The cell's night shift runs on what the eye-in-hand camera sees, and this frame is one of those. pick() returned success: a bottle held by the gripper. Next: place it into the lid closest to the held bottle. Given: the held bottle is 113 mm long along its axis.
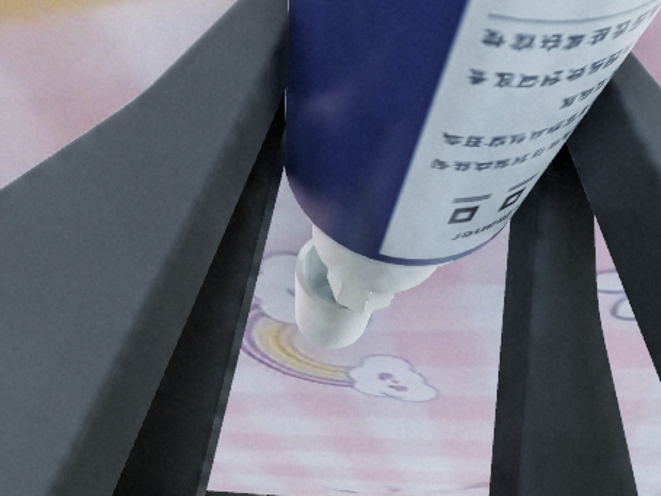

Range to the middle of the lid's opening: 12.7 cm
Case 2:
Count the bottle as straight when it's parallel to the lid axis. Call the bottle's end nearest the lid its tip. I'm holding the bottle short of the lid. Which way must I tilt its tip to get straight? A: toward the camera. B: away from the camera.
A
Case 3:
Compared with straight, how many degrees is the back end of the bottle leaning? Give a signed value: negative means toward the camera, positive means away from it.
-6.6°
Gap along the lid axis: 6.5 mm
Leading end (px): (363, 279)
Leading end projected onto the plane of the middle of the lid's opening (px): (359, 295)
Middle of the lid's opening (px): (340, 268)
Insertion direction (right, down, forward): [-0.12, 0.60, 0.79]
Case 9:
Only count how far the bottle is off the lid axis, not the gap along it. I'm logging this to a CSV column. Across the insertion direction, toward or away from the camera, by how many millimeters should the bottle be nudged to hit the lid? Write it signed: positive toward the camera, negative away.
-5.1
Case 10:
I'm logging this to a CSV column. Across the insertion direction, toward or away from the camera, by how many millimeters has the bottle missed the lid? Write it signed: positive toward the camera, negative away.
5.1
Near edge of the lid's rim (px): (332, 301)
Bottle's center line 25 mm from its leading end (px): (383, 218)
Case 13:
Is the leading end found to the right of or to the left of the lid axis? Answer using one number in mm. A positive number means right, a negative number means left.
4.9
